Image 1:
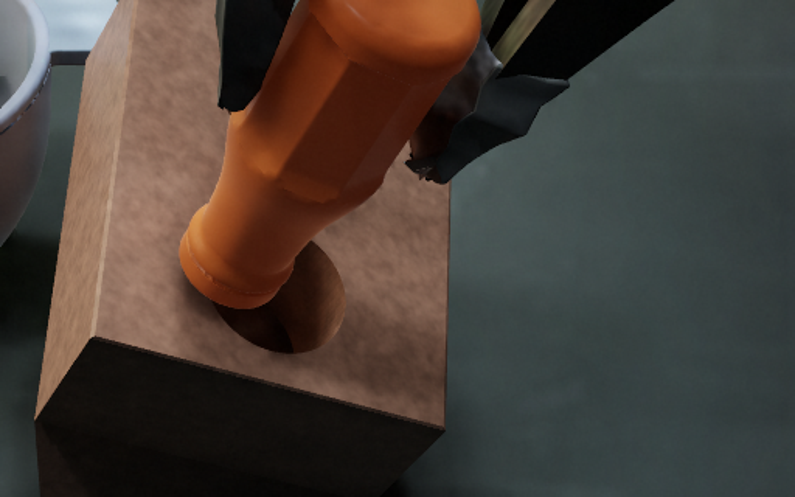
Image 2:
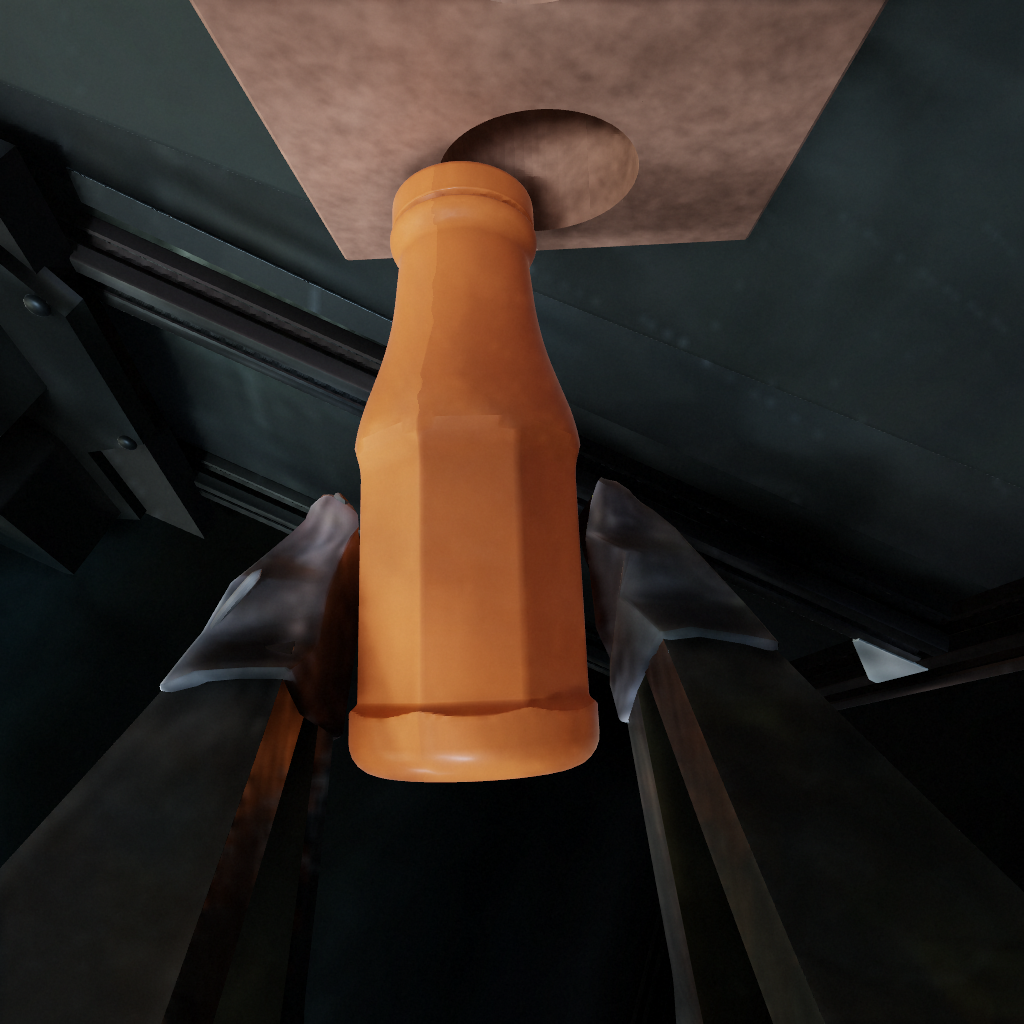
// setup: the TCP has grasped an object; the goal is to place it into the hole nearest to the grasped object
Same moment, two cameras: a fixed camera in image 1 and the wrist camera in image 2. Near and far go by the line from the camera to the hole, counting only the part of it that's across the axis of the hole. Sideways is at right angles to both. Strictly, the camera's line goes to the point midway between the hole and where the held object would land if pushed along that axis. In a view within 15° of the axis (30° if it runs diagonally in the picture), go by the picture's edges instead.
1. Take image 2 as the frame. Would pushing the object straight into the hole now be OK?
No. Tilt the object's back end 7° away from the camera, pivoting on its leading end. Move the object 10.9 mm right. Then slide it straight in.
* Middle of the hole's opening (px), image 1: x=276, y=286
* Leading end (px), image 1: x=228, y=267
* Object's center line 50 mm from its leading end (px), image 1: x=341, y=92
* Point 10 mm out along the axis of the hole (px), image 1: x=297, y=260
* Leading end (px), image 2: x=463, y=209
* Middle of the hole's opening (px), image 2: x=537, y=179
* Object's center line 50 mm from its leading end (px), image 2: x=471, y=550
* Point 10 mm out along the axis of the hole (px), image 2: x=540, y=245
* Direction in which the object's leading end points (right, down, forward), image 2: [-0.04, -0.97, 0.24]
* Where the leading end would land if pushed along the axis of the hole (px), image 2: x=462, y=187
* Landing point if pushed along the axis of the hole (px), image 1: x=221, y=275

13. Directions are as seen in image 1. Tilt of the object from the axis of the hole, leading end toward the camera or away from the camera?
Toward
